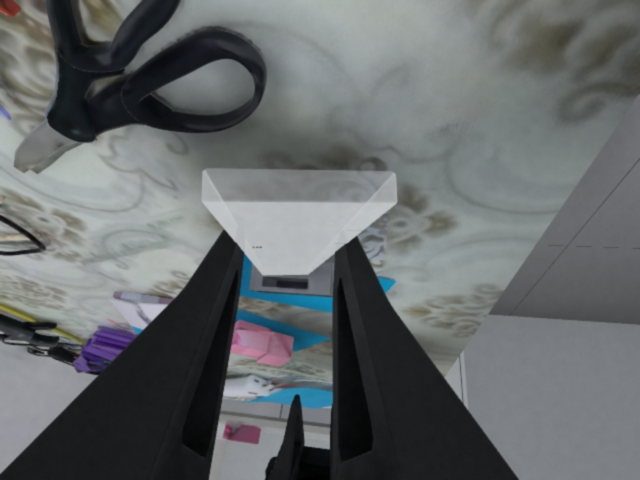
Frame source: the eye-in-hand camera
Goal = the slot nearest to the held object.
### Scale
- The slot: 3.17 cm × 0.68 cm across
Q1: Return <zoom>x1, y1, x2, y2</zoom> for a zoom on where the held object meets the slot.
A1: <zoom>110, 130, 340, 360</zoom>
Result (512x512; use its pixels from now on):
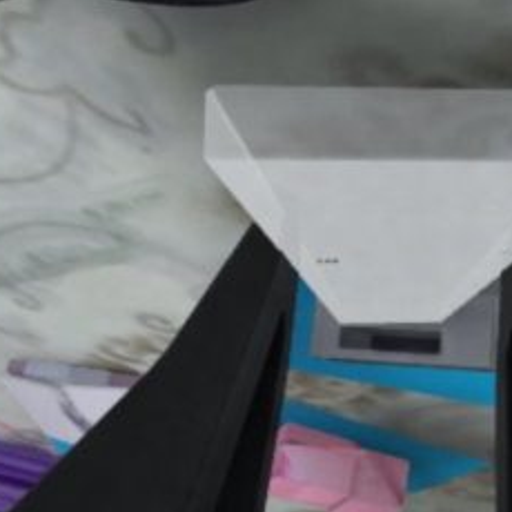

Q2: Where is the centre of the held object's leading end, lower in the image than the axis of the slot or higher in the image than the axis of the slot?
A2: higher

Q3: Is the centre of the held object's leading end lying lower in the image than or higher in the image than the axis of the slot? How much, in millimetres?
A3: higher, 7.4 mm

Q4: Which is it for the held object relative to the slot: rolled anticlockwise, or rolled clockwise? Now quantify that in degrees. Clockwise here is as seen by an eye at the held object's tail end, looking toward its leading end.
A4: anticlockwise, 5°

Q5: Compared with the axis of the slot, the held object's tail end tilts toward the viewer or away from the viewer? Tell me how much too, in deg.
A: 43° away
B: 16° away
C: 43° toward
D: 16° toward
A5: D

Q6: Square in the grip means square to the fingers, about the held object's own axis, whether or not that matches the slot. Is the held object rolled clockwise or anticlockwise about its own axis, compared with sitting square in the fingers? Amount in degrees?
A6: anticlockwise, 5°

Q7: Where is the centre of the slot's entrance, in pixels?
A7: (389, 340)

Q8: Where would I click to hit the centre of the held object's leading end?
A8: (390, 314)

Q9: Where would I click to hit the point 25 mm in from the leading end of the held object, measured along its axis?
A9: (392, 307)

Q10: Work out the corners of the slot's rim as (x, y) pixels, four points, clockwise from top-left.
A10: (340, 326), (441, 331), (440, 354), (338, 348)

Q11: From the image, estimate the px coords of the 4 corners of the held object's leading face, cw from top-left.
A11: (339, 306), (441, 305), (441, 322), (339, 323)

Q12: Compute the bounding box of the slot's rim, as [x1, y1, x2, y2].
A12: [338, 326, 441, 354]

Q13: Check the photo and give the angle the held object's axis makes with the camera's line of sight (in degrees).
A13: 4°

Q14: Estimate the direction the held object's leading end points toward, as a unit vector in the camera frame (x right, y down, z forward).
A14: [-0.10, 0.15, 0.98]

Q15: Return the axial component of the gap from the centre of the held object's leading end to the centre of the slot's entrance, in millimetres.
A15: 5.2 mm

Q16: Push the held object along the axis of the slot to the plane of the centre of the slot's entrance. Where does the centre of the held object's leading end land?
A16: (395, 316)
